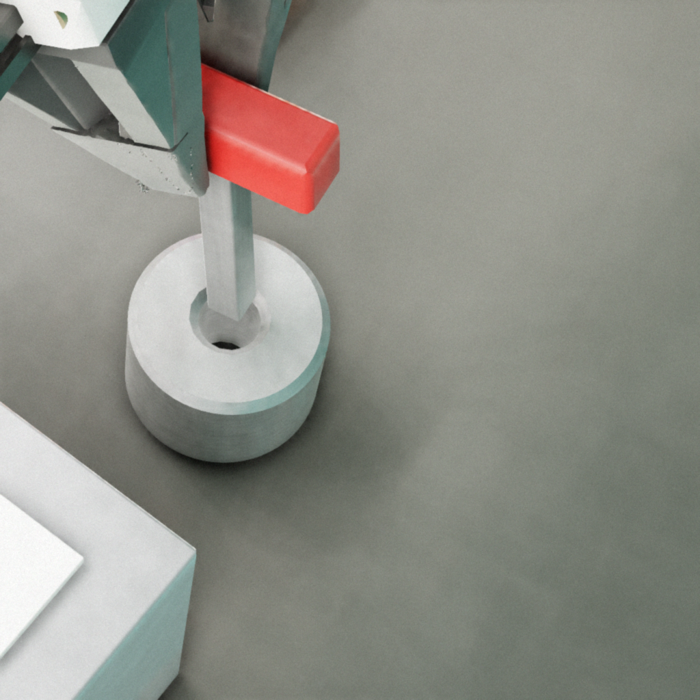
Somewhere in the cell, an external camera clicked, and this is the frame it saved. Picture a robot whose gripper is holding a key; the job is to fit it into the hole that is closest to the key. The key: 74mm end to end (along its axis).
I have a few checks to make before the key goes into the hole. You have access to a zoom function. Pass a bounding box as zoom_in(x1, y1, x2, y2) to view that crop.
zoom_in(160, 180, 330, 350)
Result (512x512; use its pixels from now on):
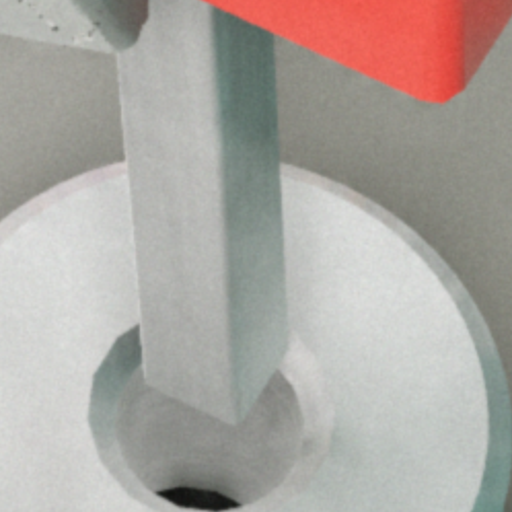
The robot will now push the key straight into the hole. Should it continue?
No. Swing the key's tail end 6° to the right and 5° nearer to the camera, pivoting on its bottom. Then push it straight in.
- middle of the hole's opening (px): [211, 413]
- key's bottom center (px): [216, 366]
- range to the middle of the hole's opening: 49.5 cm
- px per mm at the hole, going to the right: 13.9
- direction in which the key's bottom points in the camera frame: [-0.01, 0.49, 0.87]
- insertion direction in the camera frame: [-0.11, 0.41, 0.91]
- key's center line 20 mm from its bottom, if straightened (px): [235, 242]
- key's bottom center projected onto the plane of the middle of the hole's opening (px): [212, 393]
